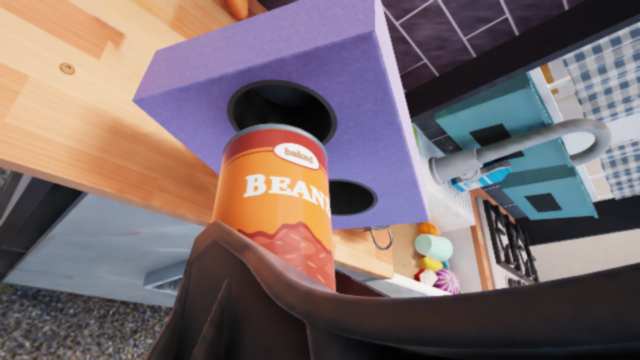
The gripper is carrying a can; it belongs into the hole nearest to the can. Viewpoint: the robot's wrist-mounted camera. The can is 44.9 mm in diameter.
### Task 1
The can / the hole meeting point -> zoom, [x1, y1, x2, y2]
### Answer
[130, 30, 400, 300]
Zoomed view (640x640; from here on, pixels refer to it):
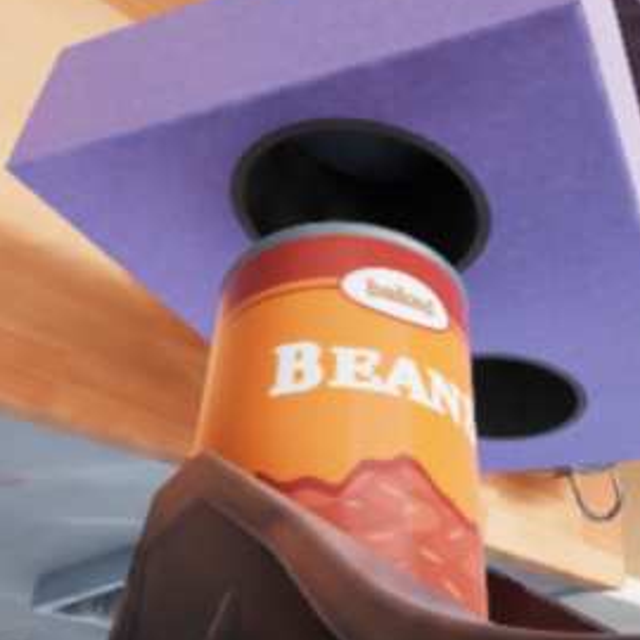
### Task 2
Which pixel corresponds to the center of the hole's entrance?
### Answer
(361, 217)
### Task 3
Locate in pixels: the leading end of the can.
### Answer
(346, 310)
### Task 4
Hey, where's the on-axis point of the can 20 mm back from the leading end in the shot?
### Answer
(341, 400)
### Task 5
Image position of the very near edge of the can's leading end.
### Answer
(359, 220)
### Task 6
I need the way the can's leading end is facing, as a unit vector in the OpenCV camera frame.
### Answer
[-0.04, -0.79, 0.61]
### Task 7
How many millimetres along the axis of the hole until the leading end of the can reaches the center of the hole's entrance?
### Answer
22.5 mm
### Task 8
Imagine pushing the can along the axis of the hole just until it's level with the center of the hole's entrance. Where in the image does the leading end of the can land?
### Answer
(361, 216)
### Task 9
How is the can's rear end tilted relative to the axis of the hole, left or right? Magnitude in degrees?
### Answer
5.1 deg right
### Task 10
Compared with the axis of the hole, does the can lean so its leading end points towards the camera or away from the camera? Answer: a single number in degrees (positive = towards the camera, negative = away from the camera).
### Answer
-7.9
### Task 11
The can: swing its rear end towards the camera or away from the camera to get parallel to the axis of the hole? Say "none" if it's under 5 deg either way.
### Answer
Away
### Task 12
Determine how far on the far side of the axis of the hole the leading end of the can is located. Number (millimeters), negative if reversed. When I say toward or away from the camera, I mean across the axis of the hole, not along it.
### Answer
-0.3
